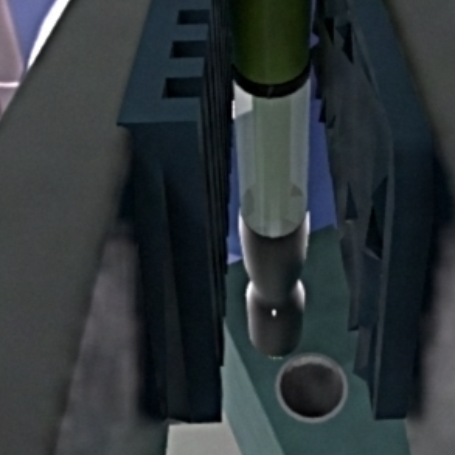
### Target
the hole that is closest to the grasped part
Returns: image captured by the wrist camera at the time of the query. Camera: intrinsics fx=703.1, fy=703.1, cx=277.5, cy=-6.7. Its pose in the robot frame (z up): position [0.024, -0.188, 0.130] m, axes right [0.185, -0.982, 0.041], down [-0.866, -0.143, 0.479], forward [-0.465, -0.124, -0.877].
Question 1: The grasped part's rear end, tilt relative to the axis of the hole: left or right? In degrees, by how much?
1° right
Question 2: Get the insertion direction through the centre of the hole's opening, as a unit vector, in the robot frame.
[-0.98, -0.21, 0.00]
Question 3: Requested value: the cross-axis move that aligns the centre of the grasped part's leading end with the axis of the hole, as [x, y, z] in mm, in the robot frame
[1.3, -6.0, 0.7]
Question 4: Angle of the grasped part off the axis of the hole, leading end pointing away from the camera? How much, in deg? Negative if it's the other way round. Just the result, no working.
13
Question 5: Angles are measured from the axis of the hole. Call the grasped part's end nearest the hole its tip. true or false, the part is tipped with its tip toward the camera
false
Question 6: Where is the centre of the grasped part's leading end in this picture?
(276, 333)
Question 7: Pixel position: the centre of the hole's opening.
(311, 386)
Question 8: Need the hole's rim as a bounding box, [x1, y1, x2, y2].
[279, 356, 343, 418]
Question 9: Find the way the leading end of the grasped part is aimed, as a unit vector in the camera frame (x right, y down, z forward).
[0.01, 0.75, 0.66]
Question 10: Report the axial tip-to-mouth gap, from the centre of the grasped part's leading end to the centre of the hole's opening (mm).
14.7
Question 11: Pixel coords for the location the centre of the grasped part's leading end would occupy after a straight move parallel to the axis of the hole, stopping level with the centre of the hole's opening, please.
(278, 384)
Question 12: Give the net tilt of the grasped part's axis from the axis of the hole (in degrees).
13
